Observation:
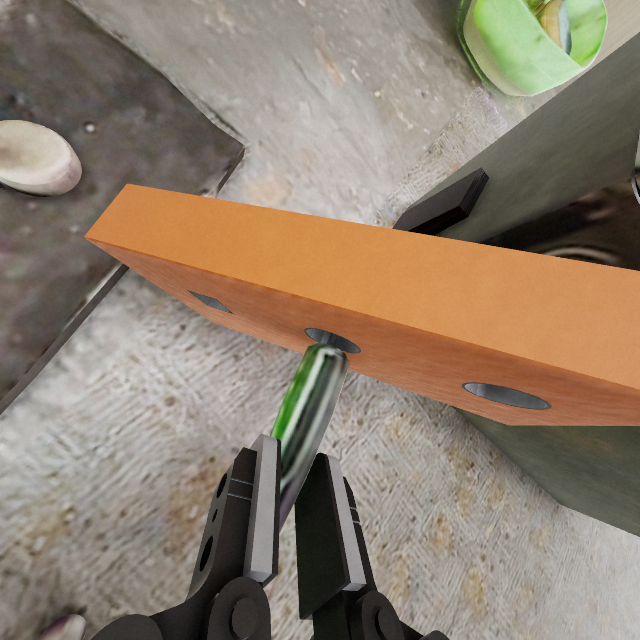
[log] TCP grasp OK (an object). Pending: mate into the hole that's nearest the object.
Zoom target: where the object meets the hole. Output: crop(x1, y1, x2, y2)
crop(210, 310, 400, 500)
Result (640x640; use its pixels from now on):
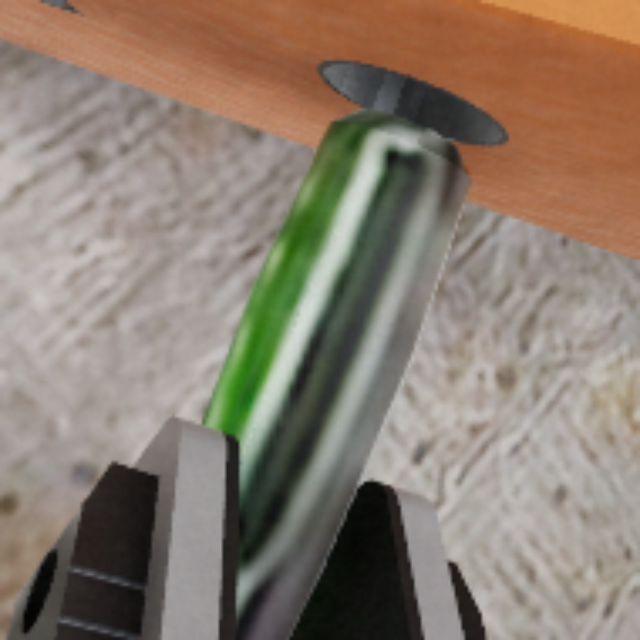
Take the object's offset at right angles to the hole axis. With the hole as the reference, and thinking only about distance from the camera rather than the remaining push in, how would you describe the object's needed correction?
Closer to the camera
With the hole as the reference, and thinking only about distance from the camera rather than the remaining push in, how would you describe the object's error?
Further from the camera than the target
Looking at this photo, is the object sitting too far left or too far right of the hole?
It's sitting too far right.
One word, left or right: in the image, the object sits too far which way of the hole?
right
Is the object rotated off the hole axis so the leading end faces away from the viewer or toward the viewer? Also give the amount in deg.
0.7° toward
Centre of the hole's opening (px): x=411, y=105
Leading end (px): x=407, y=132
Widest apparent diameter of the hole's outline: 188 px
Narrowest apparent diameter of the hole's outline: 45 px
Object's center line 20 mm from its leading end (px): x=348, y=282
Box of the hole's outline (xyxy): [324, 63, 500, 143]
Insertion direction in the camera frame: [0.36, -0.88, 0.30]
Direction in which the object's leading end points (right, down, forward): [0.38, -0.88, 0.29]
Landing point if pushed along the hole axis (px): x=415, y=113
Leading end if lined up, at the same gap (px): x=403, y=125
